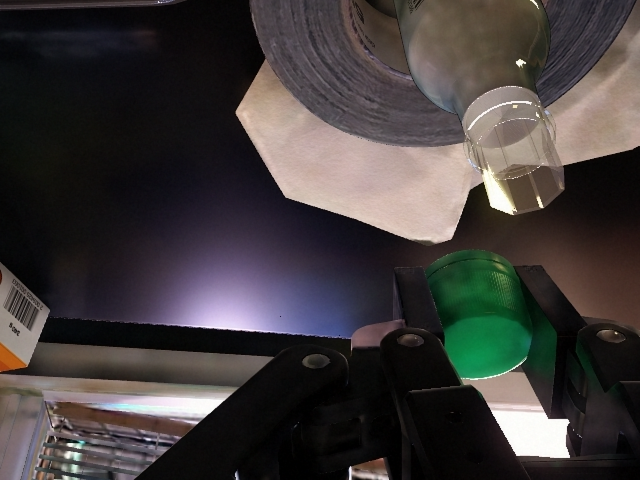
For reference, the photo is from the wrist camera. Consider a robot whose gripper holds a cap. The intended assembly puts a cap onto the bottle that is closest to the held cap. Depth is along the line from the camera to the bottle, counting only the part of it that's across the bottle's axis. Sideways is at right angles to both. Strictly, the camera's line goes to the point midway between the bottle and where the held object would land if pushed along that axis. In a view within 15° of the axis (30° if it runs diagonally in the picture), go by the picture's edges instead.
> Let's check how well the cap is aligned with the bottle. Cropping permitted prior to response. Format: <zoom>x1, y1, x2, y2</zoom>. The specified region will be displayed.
<zoom>260, 60, 610, 410</zoom>
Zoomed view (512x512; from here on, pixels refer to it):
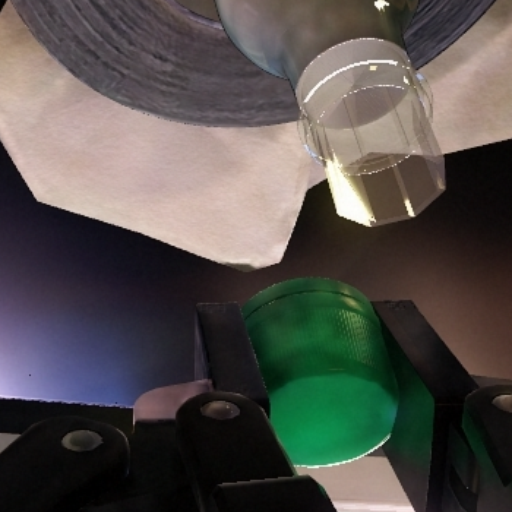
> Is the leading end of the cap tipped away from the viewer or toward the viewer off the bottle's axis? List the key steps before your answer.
Leading end at (302, 330)
20 mm back along its center line: (322, 418)
If it were straight, that would be at (325, 428)
The difference has a component of 9.6 px toward the viewer
At about 3.19 px/mm, that's 9.6 / 3.19 = 3.0 mm
Its tail end leans asin(3.0 / 20) = 9° that way, so its leading end points away from the viewer
Answer: Away
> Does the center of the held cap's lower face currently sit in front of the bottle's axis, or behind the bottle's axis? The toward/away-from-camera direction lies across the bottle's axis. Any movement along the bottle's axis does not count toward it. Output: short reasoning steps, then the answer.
Leading end at (302, 330), bottle at (389, 187)
Gap along the axis ≈ 22.3 mm
Pushed straight on, it lands at (281, 237)
Its miss has a component of 18.2 px away from the viewer
Scale that way ≈ 3.54 px/mm
Offset = 18.2 / 3.54 = 5.1 mm
Answer: Behind
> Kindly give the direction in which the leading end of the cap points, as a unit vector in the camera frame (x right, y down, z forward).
[0.02, -0.65, 0.76]
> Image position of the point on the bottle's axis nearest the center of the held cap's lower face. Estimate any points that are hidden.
(422, 281)
